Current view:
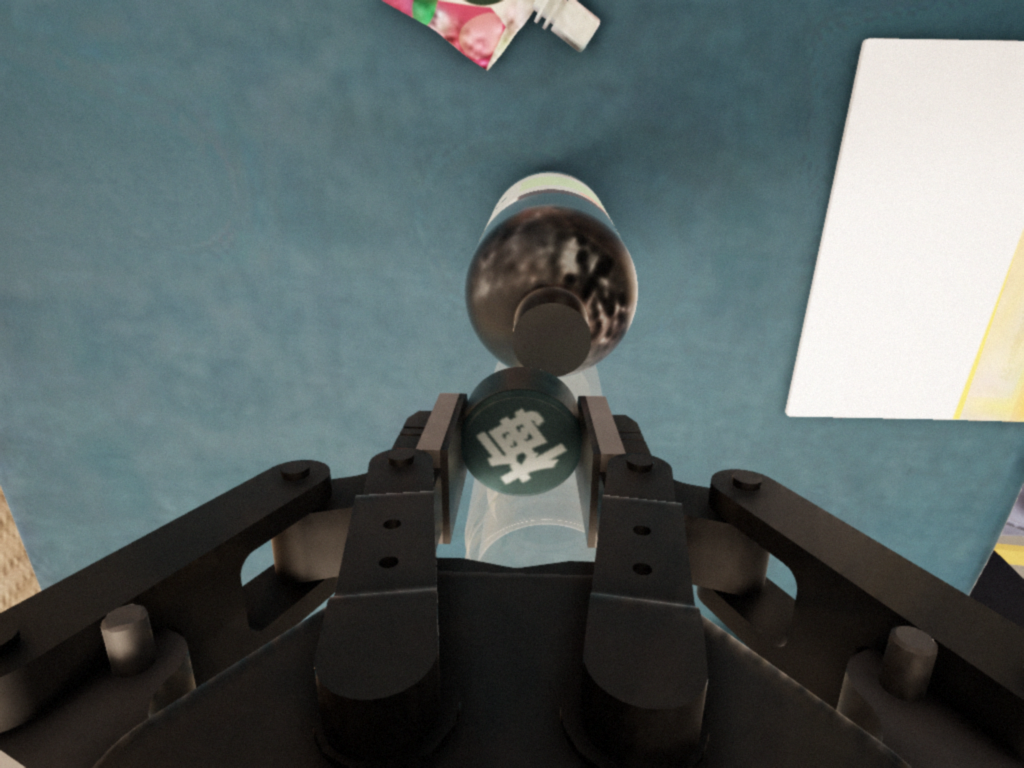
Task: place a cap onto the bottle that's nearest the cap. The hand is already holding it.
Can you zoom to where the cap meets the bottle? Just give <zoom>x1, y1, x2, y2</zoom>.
<zoom>350, 200, 650, 500</zoom>
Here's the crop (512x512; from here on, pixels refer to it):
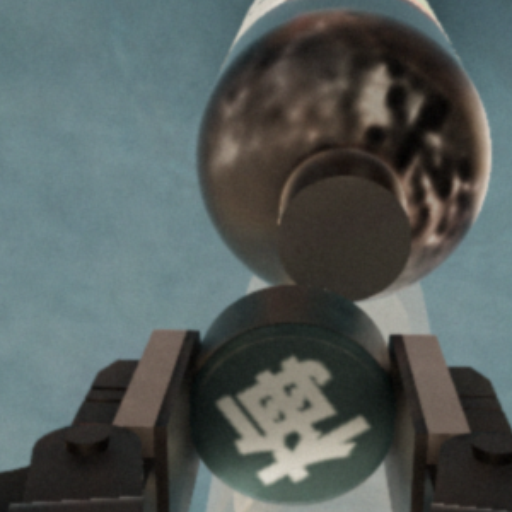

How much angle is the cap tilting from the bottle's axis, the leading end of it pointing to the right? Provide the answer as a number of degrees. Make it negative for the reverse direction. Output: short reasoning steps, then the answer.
Leading end at [293, 372]
10 mm back along its center line: [292, 405]
If it were straight, that would be at [291, 404]
The difference has a component of 1.0 px to the right
At about 6.92 px/mm, that's 1.0 / 6.92 = 0.1 mm
Its tail end leans asin(0.1 / 10) = 1° that way, so its leading end points to the left
So: -1

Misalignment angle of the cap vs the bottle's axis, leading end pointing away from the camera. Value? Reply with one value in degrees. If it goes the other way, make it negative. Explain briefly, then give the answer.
If it were straight, the cap would be seen about 28° from end-on
It's seen about 28° from end-on
Its tail end leans 28 - 28 = 0°
So: 0

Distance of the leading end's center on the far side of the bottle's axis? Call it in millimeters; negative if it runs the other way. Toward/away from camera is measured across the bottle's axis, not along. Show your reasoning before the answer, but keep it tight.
Leading end at [293, 372], bottle at [344, 240]
Gap along the axis ≈ 33.0 mm
Pushed straight on, it lands at [299, 288]
Its miss has a component of 47.9 px further from the camera
Scale that way ≈ 5.17 px/mm
Offset = 47.9 / 5.17 = 9.3 mm
So: 9.3

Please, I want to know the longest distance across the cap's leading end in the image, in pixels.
194

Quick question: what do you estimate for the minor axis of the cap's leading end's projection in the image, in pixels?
171

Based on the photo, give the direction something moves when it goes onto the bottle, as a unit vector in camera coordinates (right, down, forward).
[0.05, -0.42, 0.91]

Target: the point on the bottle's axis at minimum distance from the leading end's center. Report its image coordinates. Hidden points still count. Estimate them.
[347, 318]
